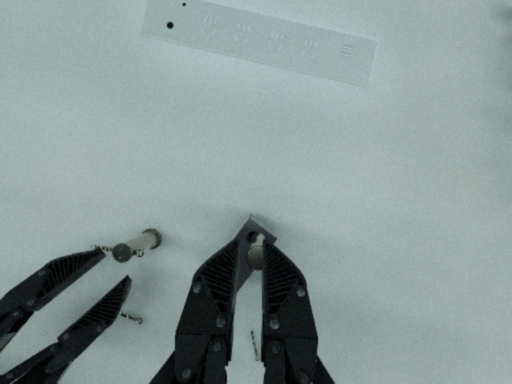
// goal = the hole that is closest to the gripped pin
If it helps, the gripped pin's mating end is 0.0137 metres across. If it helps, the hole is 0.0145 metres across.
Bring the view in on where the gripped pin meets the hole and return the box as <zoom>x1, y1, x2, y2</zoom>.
<zoom>210, 190, 310, 290</zoom>
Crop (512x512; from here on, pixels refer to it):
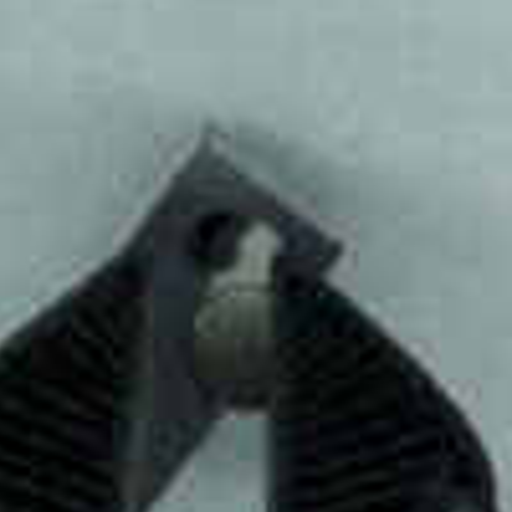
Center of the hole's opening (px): (223, 246)
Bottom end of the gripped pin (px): (246, 250)
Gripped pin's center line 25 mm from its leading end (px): (247, 282)
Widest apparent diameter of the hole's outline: 70 px
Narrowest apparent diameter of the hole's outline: 69 px
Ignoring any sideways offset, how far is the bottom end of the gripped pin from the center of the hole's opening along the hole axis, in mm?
Can't tell exactly when looking along the axis: probably 9 to 35 mm. A side view would settle it.
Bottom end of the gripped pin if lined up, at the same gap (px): (222, 263)
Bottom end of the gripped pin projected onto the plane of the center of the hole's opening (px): (246, 235)
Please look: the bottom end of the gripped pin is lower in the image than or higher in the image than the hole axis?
Higher
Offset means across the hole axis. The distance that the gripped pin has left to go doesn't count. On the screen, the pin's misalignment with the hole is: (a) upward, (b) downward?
(a) upward
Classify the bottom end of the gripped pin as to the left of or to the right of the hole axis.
Right
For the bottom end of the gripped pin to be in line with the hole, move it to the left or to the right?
Left
